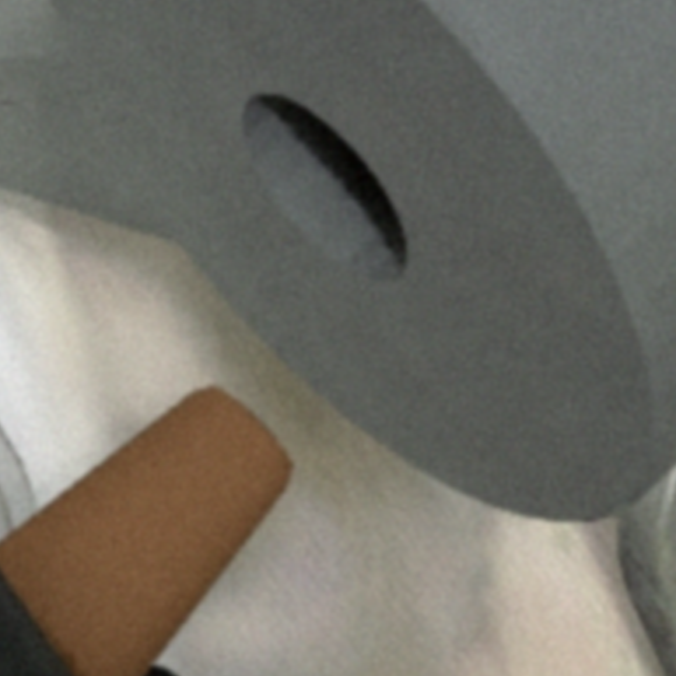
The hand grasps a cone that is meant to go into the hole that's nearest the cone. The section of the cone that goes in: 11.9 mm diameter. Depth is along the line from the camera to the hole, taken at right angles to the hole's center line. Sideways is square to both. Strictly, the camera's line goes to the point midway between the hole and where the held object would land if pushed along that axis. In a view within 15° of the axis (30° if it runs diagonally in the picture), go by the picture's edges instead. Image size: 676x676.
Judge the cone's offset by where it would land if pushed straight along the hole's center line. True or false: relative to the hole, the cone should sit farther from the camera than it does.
True
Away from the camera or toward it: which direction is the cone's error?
Toward the camera.
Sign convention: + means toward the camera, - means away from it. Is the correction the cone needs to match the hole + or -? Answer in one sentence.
The correction is -.
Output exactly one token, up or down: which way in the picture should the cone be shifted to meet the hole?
up
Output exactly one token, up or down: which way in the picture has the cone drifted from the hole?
down
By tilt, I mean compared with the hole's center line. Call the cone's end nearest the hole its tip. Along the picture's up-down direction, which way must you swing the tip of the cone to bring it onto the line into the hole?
Downward
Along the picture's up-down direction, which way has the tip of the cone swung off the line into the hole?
Upward
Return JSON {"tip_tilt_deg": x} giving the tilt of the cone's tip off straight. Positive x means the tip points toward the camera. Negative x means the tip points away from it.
{"tip_tilt_deg": 12}
